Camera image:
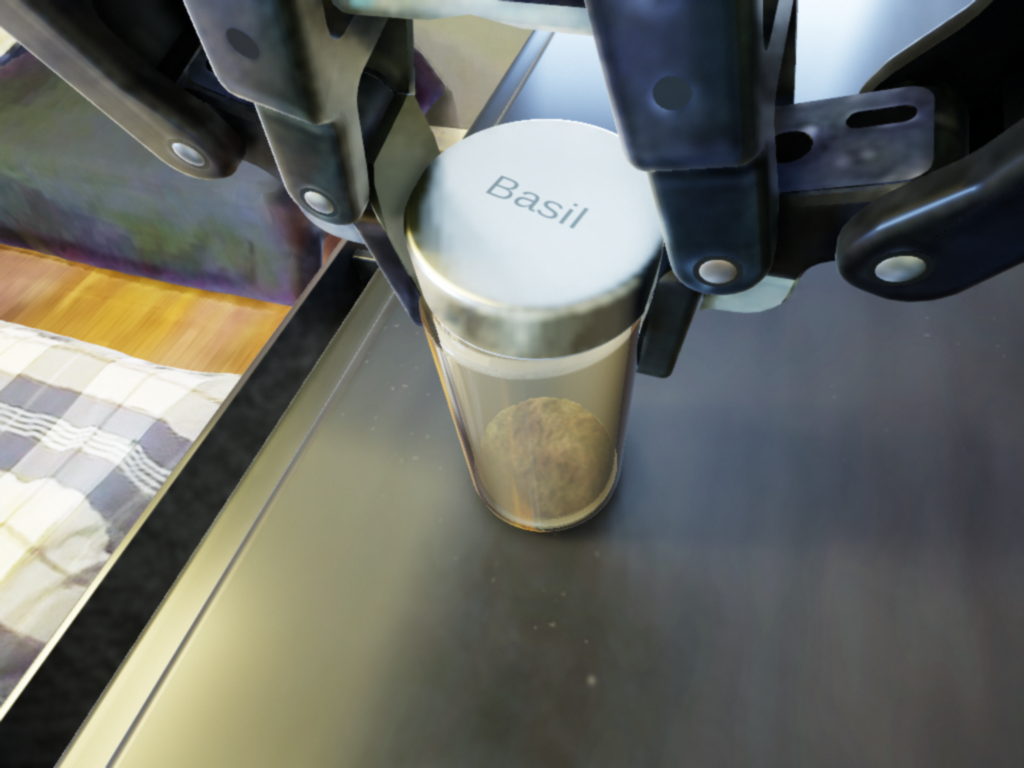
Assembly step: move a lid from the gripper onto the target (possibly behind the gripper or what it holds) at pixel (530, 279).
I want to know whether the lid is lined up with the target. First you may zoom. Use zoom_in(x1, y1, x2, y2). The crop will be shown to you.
zoom_in(240, 0, 720, 480)
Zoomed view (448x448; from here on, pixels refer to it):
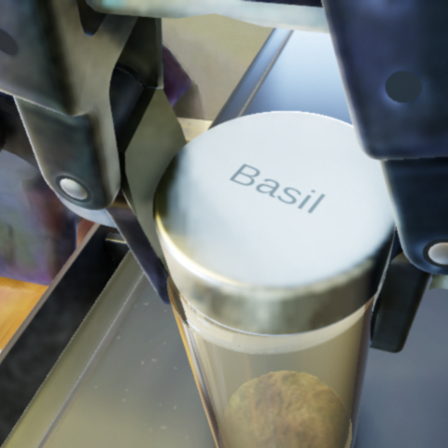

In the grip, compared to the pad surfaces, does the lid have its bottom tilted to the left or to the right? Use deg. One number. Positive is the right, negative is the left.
-1
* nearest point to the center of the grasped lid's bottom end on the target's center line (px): (270, 244)
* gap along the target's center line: 4.3 mm

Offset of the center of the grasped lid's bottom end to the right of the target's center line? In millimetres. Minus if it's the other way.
1.8

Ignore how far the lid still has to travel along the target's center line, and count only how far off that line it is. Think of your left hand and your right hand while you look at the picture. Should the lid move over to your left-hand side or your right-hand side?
It should move over to the left-hand side.

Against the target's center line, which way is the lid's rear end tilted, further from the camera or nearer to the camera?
nearer

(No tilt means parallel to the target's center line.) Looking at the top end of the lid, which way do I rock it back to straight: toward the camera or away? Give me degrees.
Away from the camera, 6°
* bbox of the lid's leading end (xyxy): [167, 165, 393, 337]
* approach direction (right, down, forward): [0.09, 0.58, 0.81]
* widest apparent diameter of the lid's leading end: 226 px
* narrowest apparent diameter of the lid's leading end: 171 px
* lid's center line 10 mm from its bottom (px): (277, 204)
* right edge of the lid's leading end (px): (392, 234)
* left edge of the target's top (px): (167, 268)

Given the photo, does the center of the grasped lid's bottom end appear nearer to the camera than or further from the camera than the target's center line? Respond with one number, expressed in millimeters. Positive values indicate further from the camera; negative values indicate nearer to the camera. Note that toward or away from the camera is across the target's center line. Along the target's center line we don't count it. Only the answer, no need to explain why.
0.3
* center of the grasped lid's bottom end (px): (279, 242)
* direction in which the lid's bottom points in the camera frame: [0.07, 0.50, 0.87]
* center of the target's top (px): (271, 260)
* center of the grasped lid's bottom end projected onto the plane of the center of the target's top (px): (279, 258)
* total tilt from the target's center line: 6 deg
